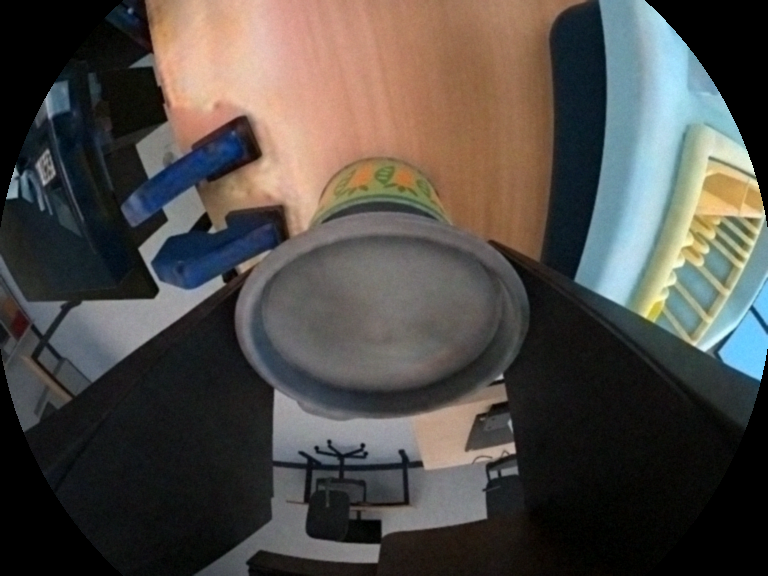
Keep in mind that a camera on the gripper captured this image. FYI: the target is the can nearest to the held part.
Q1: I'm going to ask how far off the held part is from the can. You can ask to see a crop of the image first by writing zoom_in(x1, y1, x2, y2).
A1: zoom_in(200, 20, 630, 450)
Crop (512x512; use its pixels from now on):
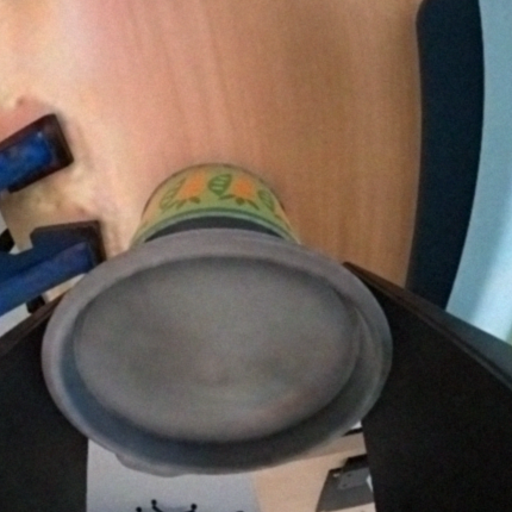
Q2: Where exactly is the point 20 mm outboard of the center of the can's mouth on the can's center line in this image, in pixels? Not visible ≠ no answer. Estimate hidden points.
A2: (216, 359)
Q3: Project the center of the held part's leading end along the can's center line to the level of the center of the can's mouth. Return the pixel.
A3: (215, 277)
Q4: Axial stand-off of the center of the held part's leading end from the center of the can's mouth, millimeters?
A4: 33.0 mm
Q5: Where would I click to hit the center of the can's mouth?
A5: (215, 310)
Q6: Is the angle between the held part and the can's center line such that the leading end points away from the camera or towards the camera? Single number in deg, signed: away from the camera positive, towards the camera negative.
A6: 1.0
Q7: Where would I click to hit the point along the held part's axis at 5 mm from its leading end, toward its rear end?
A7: (218, 385)
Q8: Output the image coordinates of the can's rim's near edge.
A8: (213, 215)
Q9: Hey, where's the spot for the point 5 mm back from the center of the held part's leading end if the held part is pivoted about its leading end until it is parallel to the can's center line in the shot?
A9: (217, 386)
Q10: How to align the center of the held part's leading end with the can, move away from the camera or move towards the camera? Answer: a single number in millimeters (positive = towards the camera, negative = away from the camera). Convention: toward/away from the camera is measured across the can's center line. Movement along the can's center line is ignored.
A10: -11.9
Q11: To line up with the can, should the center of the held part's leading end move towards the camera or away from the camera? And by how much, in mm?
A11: 11.9 mm away
